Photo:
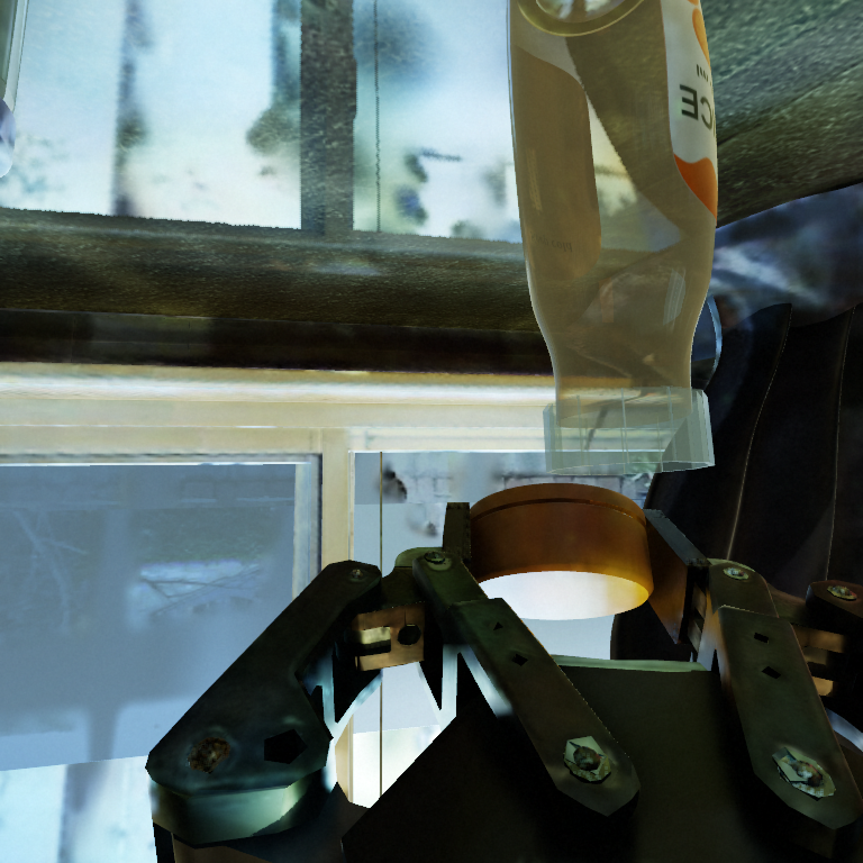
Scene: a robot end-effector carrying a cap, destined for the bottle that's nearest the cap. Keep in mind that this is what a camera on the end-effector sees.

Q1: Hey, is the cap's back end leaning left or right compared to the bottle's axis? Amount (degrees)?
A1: 2° right
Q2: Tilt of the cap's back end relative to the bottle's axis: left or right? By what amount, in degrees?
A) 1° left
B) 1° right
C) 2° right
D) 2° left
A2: C
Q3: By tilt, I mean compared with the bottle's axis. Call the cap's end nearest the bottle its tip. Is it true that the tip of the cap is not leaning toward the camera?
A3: Yes
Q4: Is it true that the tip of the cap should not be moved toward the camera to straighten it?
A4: No
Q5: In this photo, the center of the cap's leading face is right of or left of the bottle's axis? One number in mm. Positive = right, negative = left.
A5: -23.3
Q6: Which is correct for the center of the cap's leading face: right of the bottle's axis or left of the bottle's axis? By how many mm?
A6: 23.3 mm left
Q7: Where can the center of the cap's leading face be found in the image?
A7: (551, 521)
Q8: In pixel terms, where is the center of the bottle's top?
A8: (626, 469)
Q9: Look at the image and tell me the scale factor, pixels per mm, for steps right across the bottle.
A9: 3.5
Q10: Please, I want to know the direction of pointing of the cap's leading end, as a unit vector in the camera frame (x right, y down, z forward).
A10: [0.06, -0.83, 0.55]
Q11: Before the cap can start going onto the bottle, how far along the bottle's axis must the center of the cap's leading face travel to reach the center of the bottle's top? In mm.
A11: 15.3 mm
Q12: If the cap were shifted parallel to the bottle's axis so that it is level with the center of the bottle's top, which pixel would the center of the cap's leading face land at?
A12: (548, 472)
